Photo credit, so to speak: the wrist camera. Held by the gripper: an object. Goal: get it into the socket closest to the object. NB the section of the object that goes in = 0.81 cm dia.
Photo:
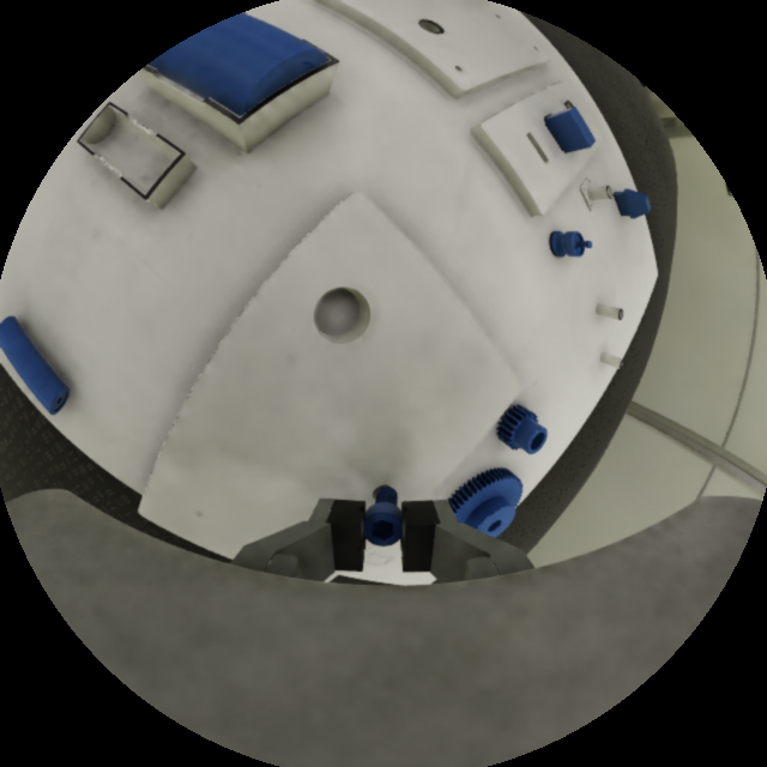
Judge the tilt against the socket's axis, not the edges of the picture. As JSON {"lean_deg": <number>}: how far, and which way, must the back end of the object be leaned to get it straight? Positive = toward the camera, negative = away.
{"lean_deg": -29}
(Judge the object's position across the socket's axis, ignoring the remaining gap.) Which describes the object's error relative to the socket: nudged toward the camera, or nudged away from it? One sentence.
It's nudged toward the camera.
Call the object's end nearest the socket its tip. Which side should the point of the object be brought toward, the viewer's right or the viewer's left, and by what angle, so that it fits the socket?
The viewer's left, 13°
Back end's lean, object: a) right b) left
b
